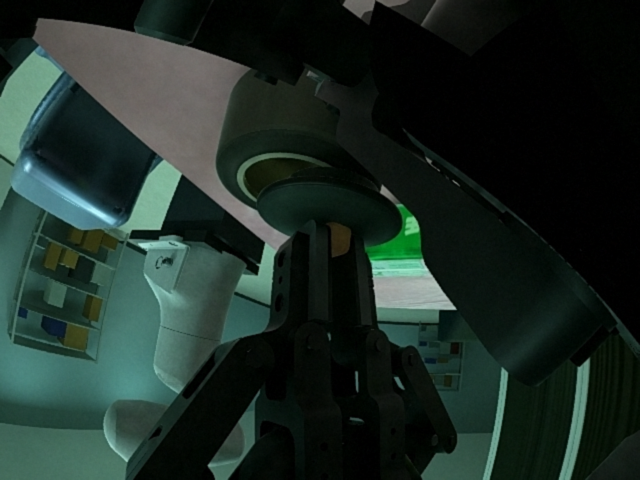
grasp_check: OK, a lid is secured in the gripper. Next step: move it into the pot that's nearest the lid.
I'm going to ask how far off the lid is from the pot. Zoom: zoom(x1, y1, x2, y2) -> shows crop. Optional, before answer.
zoom(160, 10, 530, 380)
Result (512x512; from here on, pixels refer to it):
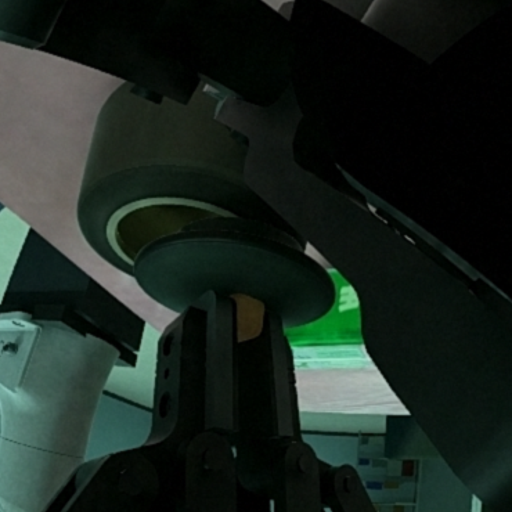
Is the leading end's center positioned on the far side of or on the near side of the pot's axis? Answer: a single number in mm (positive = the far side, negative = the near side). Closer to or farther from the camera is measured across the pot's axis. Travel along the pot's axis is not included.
-19
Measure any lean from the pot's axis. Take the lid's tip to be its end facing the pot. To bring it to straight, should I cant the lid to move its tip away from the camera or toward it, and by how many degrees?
Tip away from the camera, 2°
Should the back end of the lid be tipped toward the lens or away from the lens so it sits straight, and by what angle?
Toward the lens, 2°
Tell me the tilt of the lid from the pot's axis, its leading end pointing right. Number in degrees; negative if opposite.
1
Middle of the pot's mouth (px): (186, 249)
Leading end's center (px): (238, 256)
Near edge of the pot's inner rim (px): (189, 205)
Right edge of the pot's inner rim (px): (258, 263)
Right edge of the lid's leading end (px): (303, 269)
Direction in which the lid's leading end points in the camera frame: [0.16, -0.93, 0.34]
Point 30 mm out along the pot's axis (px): (170, 326)
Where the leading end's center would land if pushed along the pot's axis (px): (242, 229)
